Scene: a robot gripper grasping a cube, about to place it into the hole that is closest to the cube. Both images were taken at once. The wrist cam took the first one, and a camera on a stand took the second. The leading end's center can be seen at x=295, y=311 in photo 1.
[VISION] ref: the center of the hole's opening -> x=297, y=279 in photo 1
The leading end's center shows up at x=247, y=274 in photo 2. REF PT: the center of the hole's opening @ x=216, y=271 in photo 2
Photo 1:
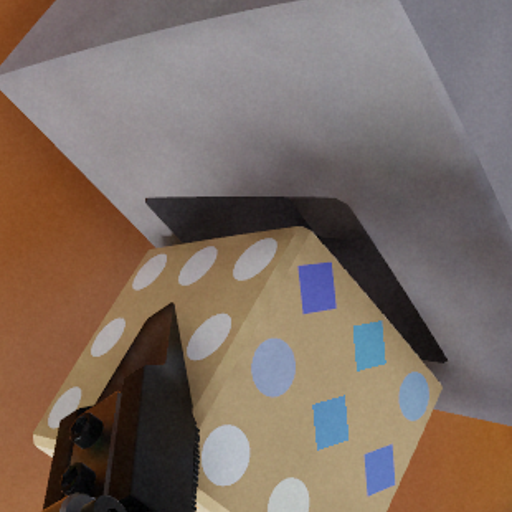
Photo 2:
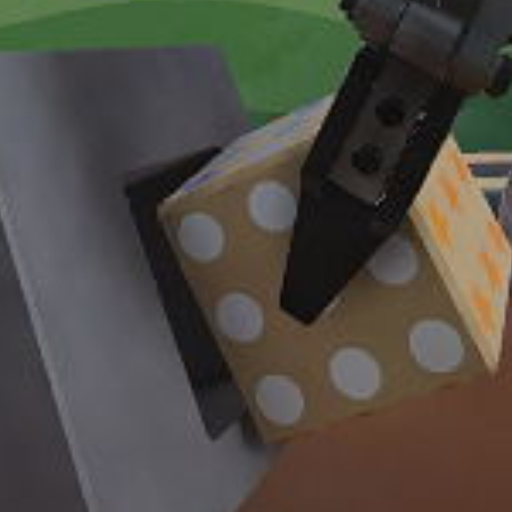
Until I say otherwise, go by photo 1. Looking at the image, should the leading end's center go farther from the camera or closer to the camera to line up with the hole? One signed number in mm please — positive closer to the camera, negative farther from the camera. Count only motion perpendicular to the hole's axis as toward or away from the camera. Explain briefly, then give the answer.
Photo 1: leading end at x=295, y=311, hole at x=297, y=279
Photo 2: leading end at x=247, y=274, hole at x=216, y=271
Let g be the gap along the axis, d the offset away from photo 1's camera, and s the offset to the right in photo 1
s ≈ 2.9 mm
In photo 1 it looks 6.5 mm out along the axis: 0.91 g + 0.42 d = 6.5
In photo 2 it looks 3.2 mm across the axis (down is positive): 0.63 d - 0.77 s = 3.2
Solving: g = 3.2 mm, d = 8.6 mm
So: 8.6
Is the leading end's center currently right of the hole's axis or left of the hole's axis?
Right
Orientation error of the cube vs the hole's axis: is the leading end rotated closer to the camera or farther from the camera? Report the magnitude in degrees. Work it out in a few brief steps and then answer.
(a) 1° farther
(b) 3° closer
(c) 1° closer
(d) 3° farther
If it were straight, the cube would be seen about 67° from end-on
It's seen about 64° from end-on
Its tail end leans 67 - 64 = 3° closer to the camera, so its leading end points farther from the camera
So: d
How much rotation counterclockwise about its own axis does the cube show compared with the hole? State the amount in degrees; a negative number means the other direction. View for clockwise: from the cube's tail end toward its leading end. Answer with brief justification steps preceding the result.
Across its leading end, its midline runs from x=219, y=233 to x=359, y=379
Matched to the hole, that would run from x=234, y=232 to x=344, y=377
So it's rolled about 10° counterclockwise
So: 10
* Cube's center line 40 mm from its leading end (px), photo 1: x=209, y=467
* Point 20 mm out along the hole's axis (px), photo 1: x=255, y=357
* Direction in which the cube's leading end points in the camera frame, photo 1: [0.45, -0.84, 0.30]
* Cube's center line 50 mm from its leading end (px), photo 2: x=437, y=198
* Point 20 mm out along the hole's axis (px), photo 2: x=292, y=242
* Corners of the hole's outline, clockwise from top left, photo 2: x=118, y=174, x=220, y=144, x=299, y=353, x=211, y=446
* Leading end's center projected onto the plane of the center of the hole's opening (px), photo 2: x=236, y=279
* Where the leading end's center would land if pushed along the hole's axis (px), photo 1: x=301, y=299
